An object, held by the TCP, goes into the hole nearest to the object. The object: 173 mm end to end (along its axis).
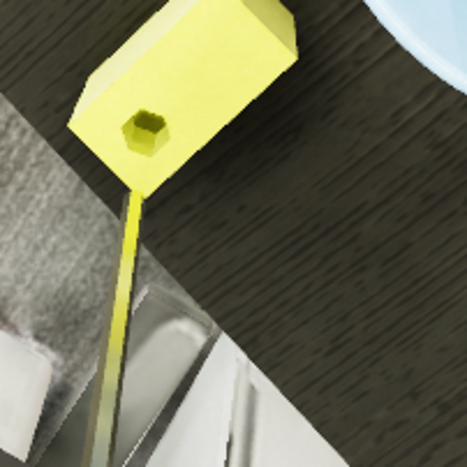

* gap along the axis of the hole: 16 mm
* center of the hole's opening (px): (145, 133)

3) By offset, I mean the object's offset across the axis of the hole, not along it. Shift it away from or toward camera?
Toward
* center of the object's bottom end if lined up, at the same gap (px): (139, 156)
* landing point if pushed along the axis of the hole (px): (141, 171)
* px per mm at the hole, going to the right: 4.7

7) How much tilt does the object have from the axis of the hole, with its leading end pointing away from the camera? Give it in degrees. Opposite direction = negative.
-8
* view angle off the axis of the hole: 19°
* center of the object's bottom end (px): (135, 196)
